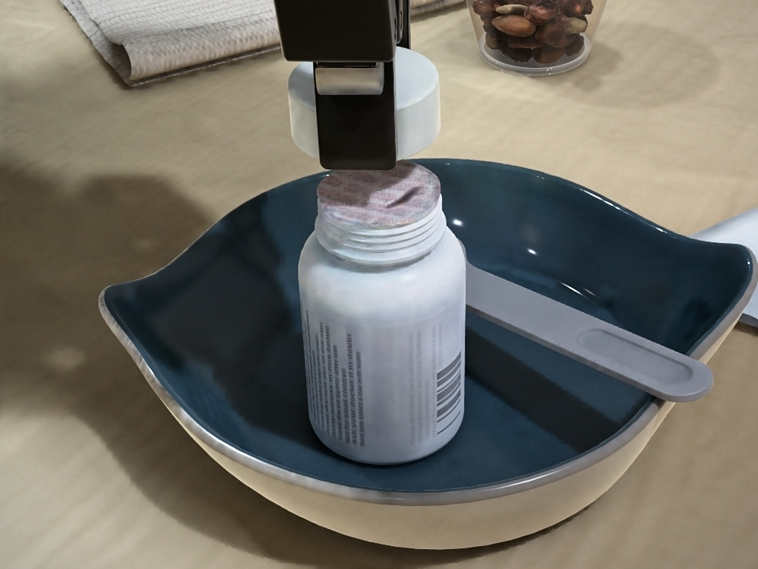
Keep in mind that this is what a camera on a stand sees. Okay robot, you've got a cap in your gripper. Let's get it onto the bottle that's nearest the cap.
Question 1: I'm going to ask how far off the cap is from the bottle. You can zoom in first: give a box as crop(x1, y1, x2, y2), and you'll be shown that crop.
crop(220, 50, 460, 290)
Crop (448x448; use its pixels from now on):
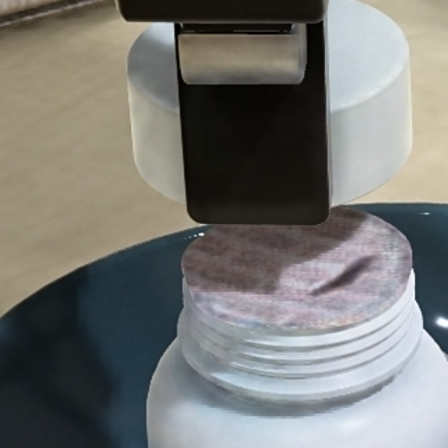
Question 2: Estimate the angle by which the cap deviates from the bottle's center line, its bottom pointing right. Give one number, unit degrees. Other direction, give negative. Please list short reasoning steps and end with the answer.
Bottom at (273,146)
10 mm back along its center line: (269,89)
If it were straight, that would be at (270,89)
The difference has a component of 1.2 px left
At about 6.42 px/mm, that's 1.2 / 6.42 = 0.2 mm
Its top leans asin(0.2 / 10) = 1° that way, so its bottom points right
Final answer: 1
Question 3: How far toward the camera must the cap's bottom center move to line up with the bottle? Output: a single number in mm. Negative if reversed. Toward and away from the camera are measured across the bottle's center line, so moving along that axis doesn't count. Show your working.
Bottom at (273,146), bottle at (295,262)
Gap along the axis ≈ 11.7 mm
Pushed straight on, it lands at (275,209)
Its miss has a component of 53.4 px away from the camera
Scale that way ≈ 3.32 px/mm
Offset = 53.4 / 3.32 = 16.1 mm
Final answer: 16.1
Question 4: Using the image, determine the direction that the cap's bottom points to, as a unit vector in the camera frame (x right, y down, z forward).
[0.05, 0.81, 0.59]
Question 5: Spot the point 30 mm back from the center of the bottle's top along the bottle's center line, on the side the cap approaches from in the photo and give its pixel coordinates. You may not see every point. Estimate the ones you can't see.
(289,91)
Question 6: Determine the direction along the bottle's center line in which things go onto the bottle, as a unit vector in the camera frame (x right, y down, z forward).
[0.03, 0.81, 0.59]
